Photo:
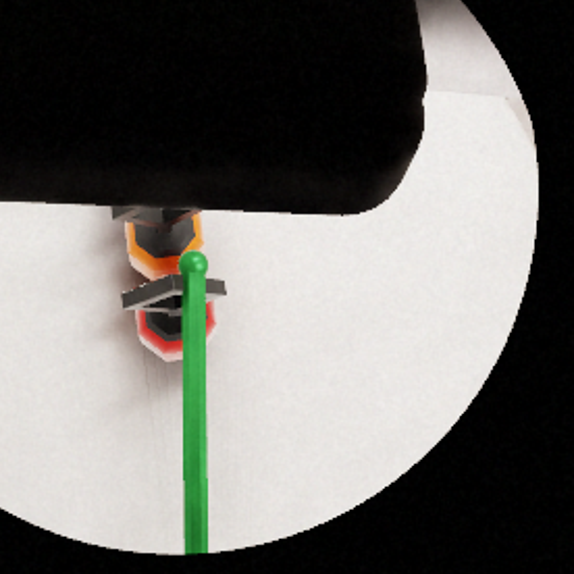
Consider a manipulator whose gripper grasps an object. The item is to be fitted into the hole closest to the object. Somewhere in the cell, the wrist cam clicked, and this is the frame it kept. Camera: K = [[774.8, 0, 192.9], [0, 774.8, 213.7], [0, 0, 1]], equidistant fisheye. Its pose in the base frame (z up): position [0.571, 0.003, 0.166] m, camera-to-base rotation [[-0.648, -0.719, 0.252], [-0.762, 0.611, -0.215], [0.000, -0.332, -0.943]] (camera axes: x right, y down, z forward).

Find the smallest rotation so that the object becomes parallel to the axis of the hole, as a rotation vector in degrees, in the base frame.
[0, 0, 8]

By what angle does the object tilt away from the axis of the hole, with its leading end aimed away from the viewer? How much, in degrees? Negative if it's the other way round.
0

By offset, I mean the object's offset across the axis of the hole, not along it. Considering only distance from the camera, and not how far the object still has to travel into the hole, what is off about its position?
It is too close to the camera

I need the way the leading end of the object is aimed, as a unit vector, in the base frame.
[0.77, -0.64, 0.01]

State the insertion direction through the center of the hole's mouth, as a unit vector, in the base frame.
[0.85, -0.53, 0.00]

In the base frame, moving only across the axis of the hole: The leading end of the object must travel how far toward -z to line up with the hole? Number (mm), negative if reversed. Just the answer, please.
6.8

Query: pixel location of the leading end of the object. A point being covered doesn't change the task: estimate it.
(193, 250)

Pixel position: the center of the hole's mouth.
(162, 213)

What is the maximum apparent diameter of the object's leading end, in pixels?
28

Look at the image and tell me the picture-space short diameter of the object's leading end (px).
8

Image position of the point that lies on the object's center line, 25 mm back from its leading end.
(194, 393)

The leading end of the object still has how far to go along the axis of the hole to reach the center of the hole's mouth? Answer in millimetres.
10.0 mm

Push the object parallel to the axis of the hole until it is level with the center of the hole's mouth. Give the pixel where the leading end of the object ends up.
(185, 197)

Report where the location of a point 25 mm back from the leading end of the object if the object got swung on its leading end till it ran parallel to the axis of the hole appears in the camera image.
(214, 391)

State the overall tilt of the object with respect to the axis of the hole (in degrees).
8
